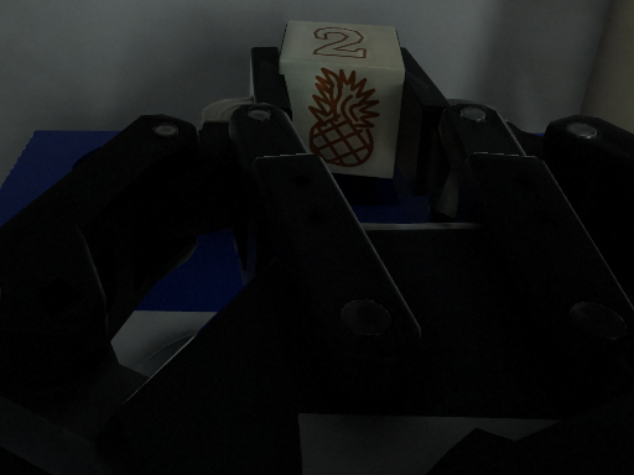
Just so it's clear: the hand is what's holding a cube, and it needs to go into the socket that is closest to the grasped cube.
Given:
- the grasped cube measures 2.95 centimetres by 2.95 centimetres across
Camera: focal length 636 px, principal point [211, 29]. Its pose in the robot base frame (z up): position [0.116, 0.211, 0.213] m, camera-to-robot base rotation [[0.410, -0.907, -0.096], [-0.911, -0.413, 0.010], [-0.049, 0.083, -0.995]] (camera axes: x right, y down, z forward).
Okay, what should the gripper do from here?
Roll the cube 8 degrees counterclockwise, as seen from its rear end. Move the cube 2.5 mm closer to the camera. Then guide it straight in.
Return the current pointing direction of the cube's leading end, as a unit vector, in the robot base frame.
[-0.88, -0.38, -0.27]
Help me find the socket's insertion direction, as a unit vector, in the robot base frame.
[-0.88, -0.40, -0.27]
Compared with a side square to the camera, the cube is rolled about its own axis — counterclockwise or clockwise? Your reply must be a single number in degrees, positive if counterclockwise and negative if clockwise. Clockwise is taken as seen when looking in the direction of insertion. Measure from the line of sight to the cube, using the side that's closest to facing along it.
2
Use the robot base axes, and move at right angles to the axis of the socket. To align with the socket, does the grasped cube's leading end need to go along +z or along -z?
+z
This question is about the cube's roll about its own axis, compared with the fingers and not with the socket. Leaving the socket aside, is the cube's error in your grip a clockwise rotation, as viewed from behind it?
Yes
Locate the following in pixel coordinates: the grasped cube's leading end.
[333, 143]
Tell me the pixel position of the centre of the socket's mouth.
[331, 171]
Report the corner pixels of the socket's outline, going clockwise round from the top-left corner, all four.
[272, 142], [377, 142], [401, 206], [277, 204]
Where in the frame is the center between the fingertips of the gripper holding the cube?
[325, 81]
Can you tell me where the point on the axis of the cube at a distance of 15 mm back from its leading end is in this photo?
[337, 93]
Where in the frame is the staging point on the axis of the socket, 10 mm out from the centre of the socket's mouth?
[333, 138]
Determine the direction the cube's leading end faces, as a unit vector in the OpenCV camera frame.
[0.00, 0.94, 0.35]
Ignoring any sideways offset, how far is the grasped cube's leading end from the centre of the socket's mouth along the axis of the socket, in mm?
7.1 mm
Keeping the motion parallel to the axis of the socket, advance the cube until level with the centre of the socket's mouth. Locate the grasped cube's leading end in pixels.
[332, 166]
